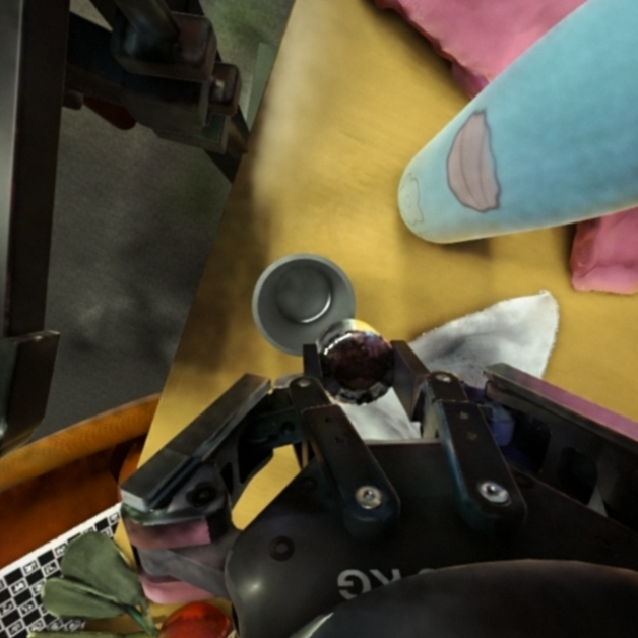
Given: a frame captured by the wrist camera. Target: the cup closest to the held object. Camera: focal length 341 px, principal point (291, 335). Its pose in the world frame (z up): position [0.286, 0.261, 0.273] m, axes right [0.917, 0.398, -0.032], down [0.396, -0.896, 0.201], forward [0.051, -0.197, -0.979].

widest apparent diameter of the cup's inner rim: 93 px
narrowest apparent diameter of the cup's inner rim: 91 px
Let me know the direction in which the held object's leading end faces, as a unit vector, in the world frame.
[-0.01, 0.00, -1.00]
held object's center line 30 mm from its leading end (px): (357, 369)
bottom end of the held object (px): (348, 353)
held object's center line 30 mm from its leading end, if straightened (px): (356, 369)
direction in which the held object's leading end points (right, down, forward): [0.03, -0.21, 0.98]
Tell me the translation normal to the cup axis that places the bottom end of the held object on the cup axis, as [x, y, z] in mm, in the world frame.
[-32.5, 12.8, 0.0]
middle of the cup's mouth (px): (303, 306)
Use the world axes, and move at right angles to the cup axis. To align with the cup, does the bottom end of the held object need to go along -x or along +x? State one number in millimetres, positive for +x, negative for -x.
-32.5
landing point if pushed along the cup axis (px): (346, 349)
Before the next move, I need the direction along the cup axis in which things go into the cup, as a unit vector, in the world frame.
[0.00, 0.00, -1.00]
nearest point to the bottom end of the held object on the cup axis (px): (303, 307)
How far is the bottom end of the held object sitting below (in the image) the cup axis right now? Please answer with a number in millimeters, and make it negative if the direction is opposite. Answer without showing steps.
24.7
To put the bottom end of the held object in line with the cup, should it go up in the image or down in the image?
up
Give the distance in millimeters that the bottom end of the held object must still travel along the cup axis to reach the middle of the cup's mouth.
Hard to tell from nearly end-on: roughly 0 to 17 mm. A look from the side would settle it.
